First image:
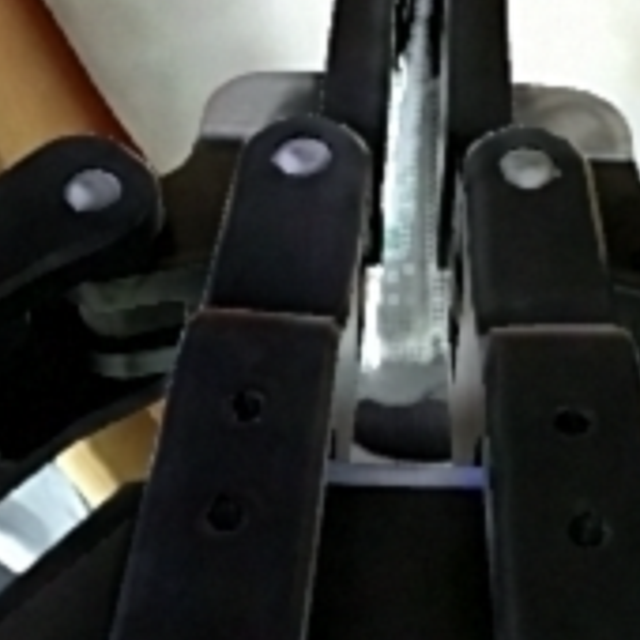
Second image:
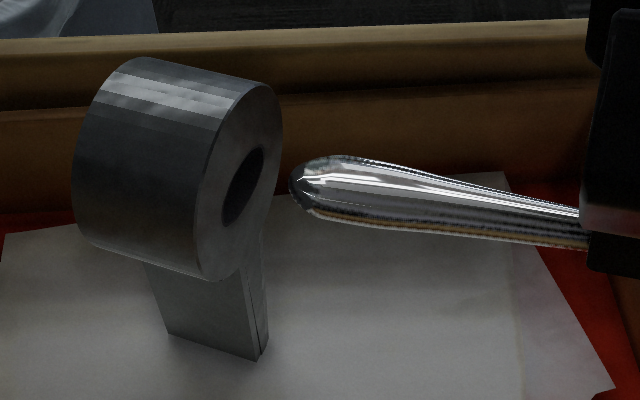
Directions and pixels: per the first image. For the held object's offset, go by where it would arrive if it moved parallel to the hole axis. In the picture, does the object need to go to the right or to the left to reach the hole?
It needs to go to the right.
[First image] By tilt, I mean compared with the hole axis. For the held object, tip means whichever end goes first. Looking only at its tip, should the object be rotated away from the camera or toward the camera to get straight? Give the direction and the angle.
Toward the camera, 5°
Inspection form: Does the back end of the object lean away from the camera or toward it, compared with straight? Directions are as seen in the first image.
The back end leans 5° toward the camera.
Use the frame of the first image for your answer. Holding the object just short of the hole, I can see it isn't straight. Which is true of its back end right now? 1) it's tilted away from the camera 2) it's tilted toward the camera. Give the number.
2
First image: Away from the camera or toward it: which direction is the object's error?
Toward the camera.
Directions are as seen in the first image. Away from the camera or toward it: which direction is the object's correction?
Away from the camera.
